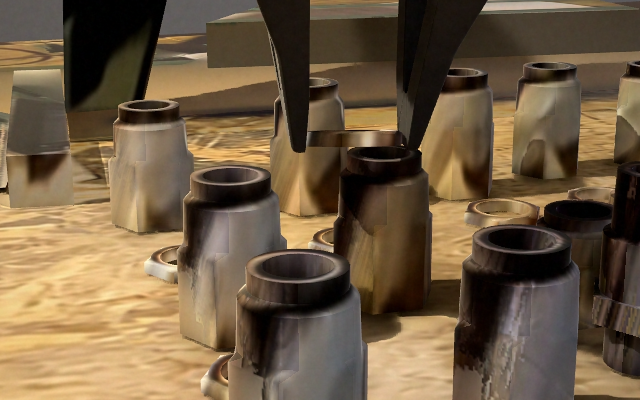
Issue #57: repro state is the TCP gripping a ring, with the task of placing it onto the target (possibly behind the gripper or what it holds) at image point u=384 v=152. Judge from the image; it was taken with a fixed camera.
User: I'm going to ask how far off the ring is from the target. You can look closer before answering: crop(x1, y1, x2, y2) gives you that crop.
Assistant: crop(250, 0, 510, 260)
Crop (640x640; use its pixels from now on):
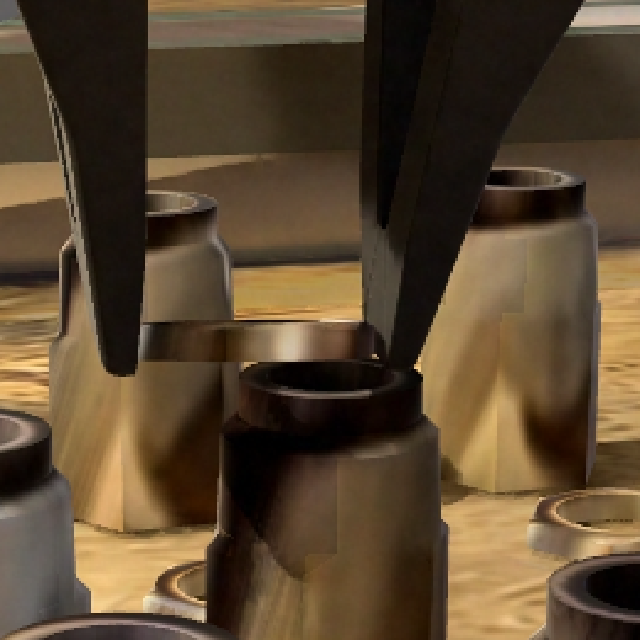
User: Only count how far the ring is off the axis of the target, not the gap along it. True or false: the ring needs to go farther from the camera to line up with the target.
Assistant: True
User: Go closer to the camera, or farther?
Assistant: Farther.
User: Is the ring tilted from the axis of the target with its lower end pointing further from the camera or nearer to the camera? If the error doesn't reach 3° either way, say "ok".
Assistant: Nearer
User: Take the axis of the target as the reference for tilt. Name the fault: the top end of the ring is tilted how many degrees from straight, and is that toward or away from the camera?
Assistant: 12 degrees away from the camera
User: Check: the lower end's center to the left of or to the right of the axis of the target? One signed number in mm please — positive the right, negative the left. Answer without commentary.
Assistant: -9
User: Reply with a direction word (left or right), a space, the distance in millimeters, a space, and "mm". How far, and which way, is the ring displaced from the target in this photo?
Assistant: left 9 mm
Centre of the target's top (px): (330, 376)
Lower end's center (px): (254, 357)
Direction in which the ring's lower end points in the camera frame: [0.01, 1.00, 0.08]
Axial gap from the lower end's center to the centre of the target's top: 4 mm
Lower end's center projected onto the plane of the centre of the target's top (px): (254, 393)
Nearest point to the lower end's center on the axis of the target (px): (330, 341)
